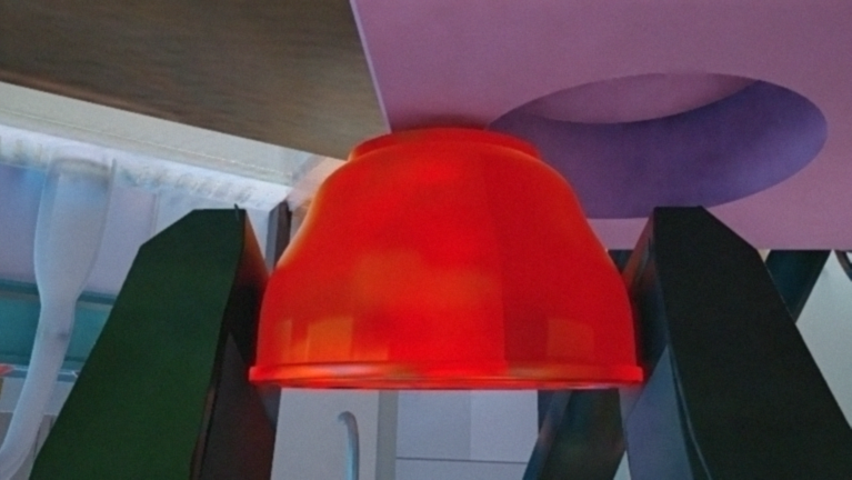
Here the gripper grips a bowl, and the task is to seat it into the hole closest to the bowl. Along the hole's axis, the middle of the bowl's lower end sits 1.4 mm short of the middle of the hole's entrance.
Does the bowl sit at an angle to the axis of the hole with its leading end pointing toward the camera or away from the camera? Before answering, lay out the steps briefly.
Leading end at (443, 162)
20 mm back along its center line: (444, 316)
If it were straight, that would be at (440, 313)
The difference has a component of 4.1 px away from the camera
At about 2.06 px/mm, that's 4.1 / 2.06 = 2.0 mm
Its back end leans asin(2.0 / 20) = 6° that way, so its leading end points toward the camera
So: Toward
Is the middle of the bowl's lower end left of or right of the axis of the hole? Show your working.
Leading end at (443, 162), hole at (636, 161)
Gap along the axis ≈ 1.4 mm
Pushed straight in, it lands at (444, 153)
Its miss has a component of 191.6 px left
Scale that way ≈ 7.7 px/mm
Offset = 191.6 / 7.7 = 24.9 mm
So: Left
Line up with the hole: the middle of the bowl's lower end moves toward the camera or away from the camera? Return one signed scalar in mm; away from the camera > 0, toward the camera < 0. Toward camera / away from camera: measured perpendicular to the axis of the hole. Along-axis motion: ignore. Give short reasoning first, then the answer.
Leading end at (443, 162), hole at (636, 161)
Gap along the axis ≈ 1.4 mm
Pushed straight in, it lands at (444, 153)
Its miss has a component of 16.6 px toward the camera
Scale that way ≈ 3.16 px/mm
Offset = 16.6 / 3.16 = 5.3 mm
So: 5.3
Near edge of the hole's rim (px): (660, 72)
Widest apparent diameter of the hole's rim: 362 px
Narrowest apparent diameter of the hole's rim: 142 px
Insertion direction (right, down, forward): [0.03, -0.95, 0.31]
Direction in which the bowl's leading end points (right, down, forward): [0.00, -0.98, 0.22]
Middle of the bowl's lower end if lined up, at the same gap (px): (636, 171)
